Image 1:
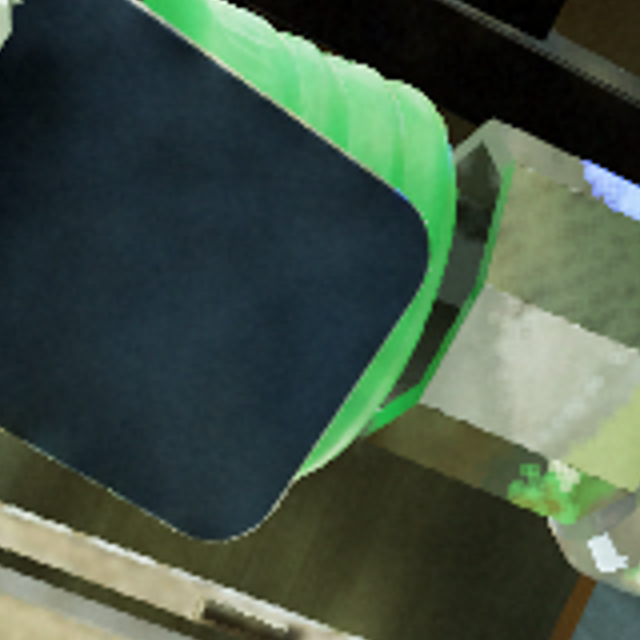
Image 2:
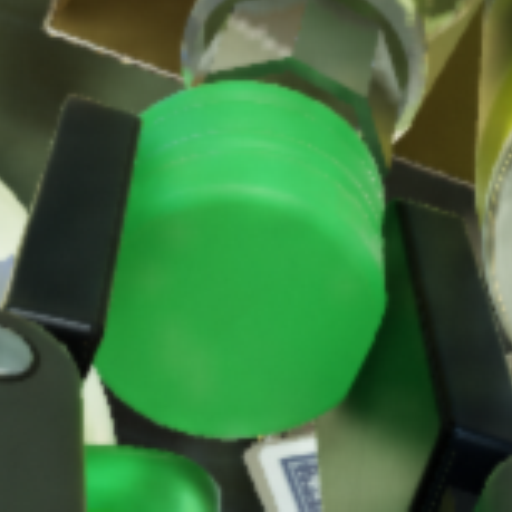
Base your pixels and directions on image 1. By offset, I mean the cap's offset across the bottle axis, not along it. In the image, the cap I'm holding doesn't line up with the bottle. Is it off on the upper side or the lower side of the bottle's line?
lower

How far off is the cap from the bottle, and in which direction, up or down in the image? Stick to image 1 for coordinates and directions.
3.0 mm down

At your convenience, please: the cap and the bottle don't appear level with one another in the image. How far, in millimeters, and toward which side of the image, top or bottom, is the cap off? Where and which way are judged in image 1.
Toward the bottom, 3.0 mm

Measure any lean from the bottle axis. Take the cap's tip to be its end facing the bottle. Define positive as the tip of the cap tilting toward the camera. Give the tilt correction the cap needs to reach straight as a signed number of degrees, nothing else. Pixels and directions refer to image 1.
7

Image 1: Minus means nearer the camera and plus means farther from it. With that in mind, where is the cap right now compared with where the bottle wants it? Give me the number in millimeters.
+2.4 mm
